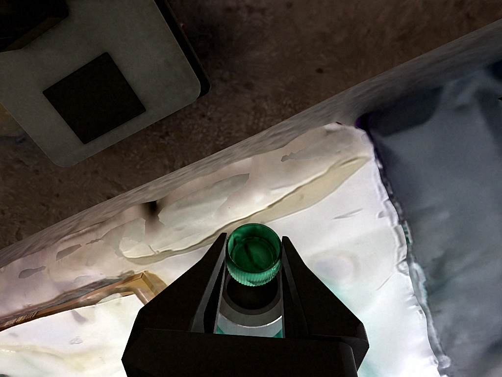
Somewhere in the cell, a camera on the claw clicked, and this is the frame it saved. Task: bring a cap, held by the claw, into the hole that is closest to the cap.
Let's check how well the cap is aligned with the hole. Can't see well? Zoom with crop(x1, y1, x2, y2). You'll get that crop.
crop(180, 190, 310, 320)
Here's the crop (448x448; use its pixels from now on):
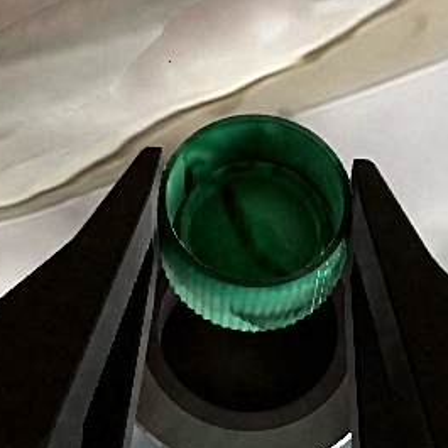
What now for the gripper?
Tilt the cap's back end 5° away from the viewer, pivoting on its leading end. Move the cap 2.9 mm toward the viewer. Then slide it straight in.
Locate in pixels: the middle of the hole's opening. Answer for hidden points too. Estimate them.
(248, 322)
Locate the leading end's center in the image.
(252, 243)
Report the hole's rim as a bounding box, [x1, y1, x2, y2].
[158, 243, 337, 412]
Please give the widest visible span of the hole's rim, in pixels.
180 px
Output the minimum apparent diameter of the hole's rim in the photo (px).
168 px
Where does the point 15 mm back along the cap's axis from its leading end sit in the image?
(255, 201)
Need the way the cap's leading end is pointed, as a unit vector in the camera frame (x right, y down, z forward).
[-0.02, 0.62, 0.78]
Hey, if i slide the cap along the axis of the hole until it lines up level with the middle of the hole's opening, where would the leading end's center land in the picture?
(248, 308)
